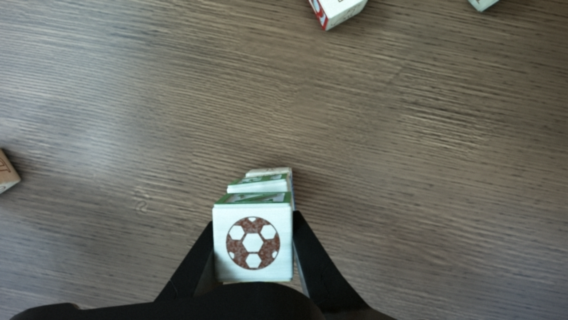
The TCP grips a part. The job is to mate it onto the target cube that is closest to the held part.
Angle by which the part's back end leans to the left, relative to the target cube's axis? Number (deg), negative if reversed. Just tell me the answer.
1
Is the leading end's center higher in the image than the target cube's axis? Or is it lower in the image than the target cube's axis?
lower
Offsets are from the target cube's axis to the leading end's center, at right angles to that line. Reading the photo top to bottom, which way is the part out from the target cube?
Toward the bottom
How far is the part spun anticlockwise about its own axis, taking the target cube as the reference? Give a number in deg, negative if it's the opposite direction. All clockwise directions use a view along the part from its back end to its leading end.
-5
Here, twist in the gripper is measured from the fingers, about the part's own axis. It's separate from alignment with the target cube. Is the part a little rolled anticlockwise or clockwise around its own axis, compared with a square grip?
clockwise
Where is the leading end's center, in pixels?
(260, 224)
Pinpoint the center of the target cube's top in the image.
(260, 212)
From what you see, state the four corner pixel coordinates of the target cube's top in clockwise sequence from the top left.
(226, 185), (287, 178), (294, 239), (233, 246)
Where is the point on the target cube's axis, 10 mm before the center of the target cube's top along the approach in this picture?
(258, 216)
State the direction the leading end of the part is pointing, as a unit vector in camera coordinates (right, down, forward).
[0.04, -0.06, 1.00]
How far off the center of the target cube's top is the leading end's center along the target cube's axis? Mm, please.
Hard to tell from nearly end-on: probably 1 to 21 mm. A look from the side would settle it.
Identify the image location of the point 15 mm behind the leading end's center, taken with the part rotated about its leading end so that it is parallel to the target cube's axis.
(257, 233)
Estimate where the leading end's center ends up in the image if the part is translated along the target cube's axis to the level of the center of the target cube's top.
(262, 218)
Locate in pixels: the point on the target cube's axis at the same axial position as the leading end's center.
(258, 218)
